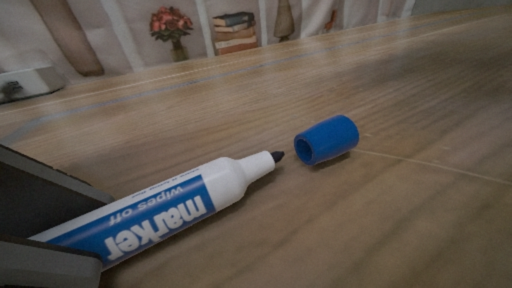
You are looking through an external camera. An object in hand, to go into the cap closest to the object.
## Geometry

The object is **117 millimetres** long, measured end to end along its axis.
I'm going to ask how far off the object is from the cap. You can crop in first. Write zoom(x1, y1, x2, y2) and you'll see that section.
zoom(210, 80, 340, 210)
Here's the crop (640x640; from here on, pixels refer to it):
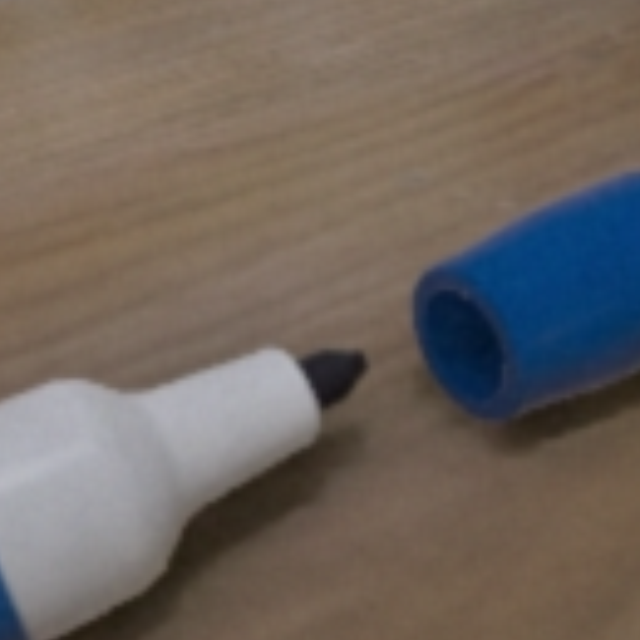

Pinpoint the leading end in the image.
x=373, y=357

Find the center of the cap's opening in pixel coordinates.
x=461, y=345

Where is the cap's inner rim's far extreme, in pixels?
x=434, y=356

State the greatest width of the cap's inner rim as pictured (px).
118

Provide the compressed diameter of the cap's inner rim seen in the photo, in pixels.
62

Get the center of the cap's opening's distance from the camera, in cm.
8.2 cm

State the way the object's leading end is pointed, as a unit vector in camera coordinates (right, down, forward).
[0.87, -0.37, 0.32]

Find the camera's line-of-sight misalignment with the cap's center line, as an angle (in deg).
59

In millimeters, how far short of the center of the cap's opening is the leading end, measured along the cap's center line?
8 mm

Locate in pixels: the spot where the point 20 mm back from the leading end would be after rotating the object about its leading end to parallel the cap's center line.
x=173, y=445

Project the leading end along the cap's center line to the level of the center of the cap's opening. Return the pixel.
x=440, y=328

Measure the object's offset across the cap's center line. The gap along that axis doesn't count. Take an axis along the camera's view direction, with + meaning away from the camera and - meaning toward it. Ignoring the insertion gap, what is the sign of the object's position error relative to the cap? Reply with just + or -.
+

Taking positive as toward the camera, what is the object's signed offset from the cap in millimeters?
-2 mm

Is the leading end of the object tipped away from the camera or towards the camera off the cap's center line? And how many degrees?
0°

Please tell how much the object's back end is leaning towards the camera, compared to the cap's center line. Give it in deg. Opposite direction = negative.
0
